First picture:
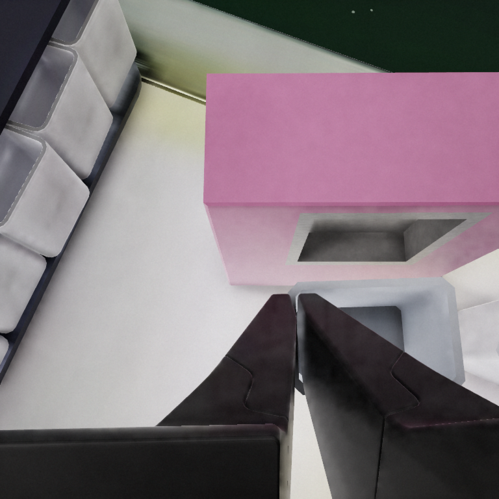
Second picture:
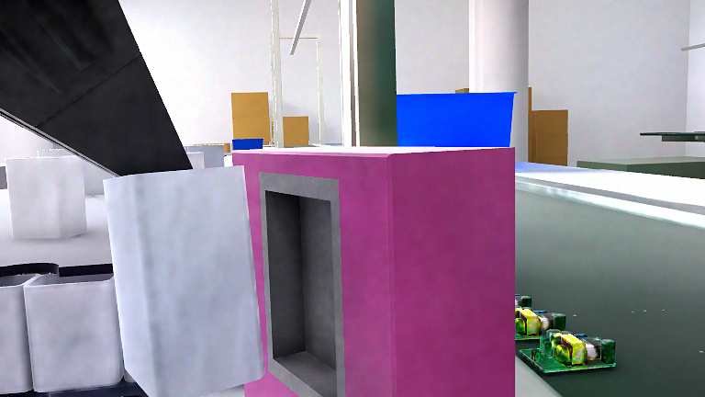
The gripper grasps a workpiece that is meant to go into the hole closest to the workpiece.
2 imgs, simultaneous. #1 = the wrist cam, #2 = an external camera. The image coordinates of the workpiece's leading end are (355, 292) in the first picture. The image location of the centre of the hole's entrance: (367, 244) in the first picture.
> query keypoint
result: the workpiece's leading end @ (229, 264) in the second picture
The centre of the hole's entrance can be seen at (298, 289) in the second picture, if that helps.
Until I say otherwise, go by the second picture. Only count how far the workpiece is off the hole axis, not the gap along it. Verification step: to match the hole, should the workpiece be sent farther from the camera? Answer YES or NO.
NO

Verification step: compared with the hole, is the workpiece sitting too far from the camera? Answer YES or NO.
YES

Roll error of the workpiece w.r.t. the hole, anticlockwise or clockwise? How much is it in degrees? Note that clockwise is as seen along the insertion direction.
5° anticlockwise

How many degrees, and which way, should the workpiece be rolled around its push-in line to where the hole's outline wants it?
5° clockwise.

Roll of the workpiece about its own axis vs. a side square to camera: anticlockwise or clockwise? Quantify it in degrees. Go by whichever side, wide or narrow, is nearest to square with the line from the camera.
9° clockwise

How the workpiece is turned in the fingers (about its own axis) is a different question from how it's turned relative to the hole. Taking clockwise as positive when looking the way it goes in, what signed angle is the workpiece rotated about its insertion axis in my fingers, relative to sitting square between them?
-5°

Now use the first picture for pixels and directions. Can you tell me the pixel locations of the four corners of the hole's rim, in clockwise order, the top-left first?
(314, 219), (467, 219), (405, 261), (297, 261)

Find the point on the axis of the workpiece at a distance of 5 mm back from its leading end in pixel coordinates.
(356, 311)

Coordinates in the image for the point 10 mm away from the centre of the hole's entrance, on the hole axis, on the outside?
(369, 277)

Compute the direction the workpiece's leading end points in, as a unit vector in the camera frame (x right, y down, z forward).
[-0.02, -0.98, 0.22]

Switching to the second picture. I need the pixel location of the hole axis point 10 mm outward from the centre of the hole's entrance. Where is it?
(261, 296)

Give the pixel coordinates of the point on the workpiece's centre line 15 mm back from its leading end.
(168, 275)

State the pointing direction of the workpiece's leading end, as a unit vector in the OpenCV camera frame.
[0.84, -0.11, 0.53]

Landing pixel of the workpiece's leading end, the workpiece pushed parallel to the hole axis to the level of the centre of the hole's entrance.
(287, 256)

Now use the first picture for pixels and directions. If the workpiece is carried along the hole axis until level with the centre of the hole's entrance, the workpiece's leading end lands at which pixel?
(352, 237)
